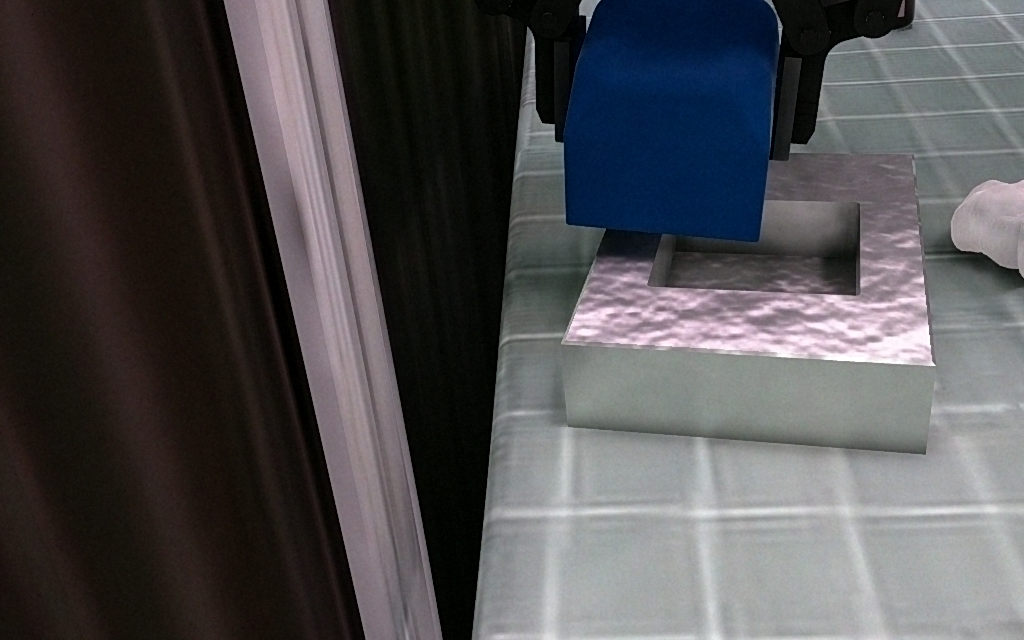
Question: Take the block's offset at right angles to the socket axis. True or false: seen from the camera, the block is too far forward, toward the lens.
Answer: False

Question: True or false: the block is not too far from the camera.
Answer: False

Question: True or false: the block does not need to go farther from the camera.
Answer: True

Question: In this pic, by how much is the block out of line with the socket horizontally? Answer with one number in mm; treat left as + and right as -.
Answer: +29.2 mm

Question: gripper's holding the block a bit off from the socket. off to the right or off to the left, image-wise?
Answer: to the left

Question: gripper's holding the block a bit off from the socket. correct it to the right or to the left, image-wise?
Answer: to the right

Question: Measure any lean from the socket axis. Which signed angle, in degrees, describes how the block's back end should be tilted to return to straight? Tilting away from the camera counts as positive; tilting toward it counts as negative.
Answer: +12°

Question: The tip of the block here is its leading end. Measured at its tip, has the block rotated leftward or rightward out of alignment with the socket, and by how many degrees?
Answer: Leftward, 4°

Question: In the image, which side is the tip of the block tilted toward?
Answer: Left

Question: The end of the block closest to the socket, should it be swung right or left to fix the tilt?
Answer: It should be swung right.
